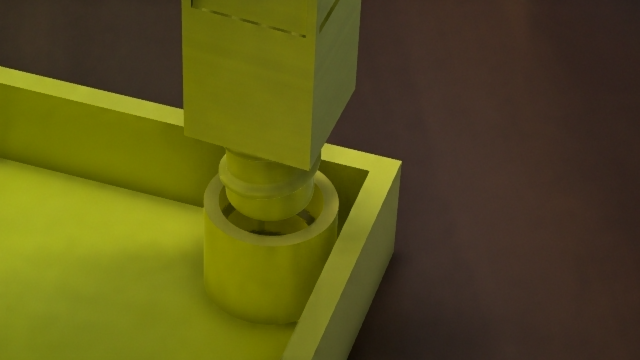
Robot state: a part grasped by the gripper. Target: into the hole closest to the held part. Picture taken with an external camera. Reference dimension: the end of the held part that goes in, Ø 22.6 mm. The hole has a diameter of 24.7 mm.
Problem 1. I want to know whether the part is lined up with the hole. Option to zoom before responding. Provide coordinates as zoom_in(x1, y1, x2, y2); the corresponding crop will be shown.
zoom_in(60, 0, 410, 350)
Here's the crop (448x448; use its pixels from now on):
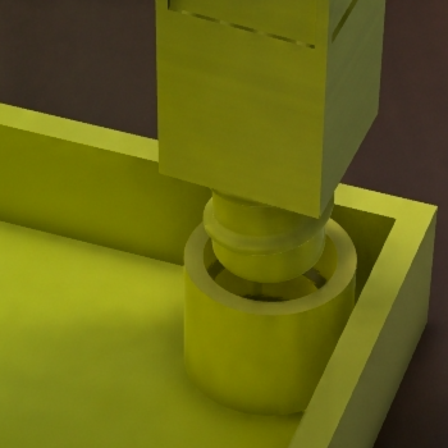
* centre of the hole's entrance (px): (270, 256)
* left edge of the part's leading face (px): (211, 243)
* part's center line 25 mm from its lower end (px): (271, 143)
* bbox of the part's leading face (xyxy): [212, 207, 324, 284]
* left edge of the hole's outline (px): (202, 254)
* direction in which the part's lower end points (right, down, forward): [-0.04, 0.72, 0.69]
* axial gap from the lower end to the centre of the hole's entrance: 3 mm
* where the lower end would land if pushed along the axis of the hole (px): (268, 257)
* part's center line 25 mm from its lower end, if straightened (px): (271, 138)
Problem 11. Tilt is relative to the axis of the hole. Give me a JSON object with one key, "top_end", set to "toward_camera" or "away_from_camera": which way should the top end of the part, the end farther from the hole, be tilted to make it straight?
{"top_end": "away_from_camera"}
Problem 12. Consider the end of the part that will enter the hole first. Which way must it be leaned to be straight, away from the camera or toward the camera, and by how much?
Toward the camera, 3°
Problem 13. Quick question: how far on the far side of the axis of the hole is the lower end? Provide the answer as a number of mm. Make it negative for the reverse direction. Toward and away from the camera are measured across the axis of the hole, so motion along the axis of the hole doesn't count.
0
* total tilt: 3°
